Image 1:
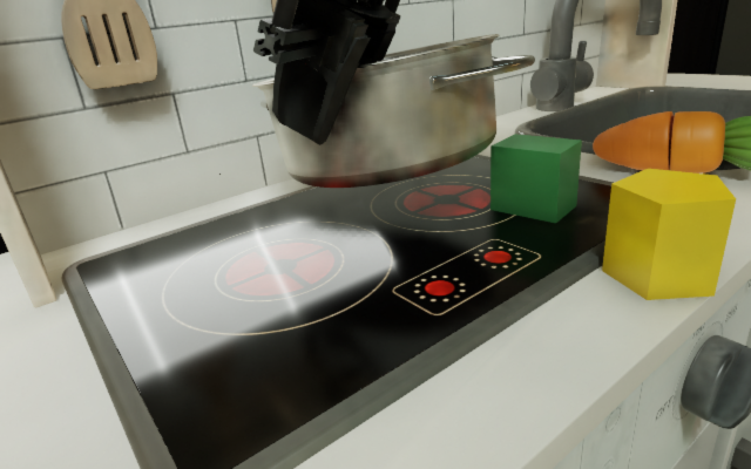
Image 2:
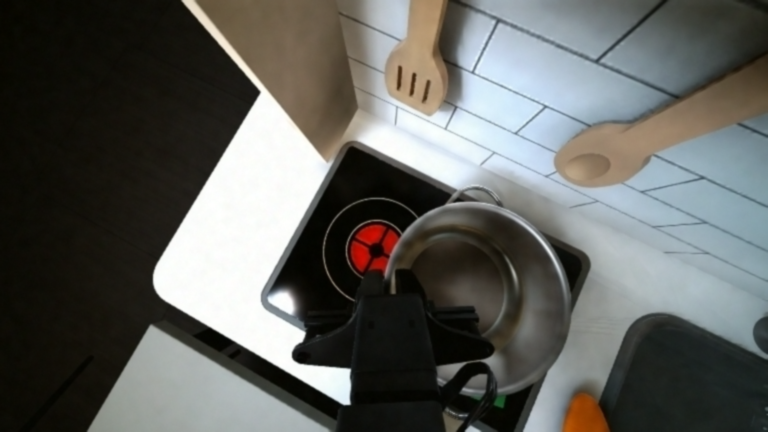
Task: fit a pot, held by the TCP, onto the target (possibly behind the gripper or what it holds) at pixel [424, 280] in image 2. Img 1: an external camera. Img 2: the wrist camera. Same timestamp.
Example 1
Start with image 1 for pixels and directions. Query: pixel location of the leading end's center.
[392, 160]
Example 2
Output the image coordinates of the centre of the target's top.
[376, 231]
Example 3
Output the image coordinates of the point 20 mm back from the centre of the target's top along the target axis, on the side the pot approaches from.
[373, 196]
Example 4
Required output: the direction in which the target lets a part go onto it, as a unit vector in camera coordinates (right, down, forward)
[0.09, 0.90, 0.42]
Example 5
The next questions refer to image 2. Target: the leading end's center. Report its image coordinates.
[455, 288]
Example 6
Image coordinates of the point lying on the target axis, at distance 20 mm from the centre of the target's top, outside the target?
[427, 282]
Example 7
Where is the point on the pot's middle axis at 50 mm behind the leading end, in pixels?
[475, 290]
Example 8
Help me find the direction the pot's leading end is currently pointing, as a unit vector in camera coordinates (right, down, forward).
[0.00, 0.24, 0.97]
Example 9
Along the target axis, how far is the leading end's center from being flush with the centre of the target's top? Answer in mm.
32.5 mm
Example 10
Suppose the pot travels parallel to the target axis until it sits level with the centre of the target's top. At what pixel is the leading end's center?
[446, 282]
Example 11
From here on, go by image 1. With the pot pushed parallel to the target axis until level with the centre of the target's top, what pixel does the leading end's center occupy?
[397, 216]
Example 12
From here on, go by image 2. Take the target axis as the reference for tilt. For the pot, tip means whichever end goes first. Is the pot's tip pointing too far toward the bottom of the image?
Yes
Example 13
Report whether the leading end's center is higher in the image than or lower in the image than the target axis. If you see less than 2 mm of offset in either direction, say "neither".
Lower
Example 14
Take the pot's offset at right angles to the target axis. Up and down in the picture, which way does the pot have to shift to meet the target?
Up
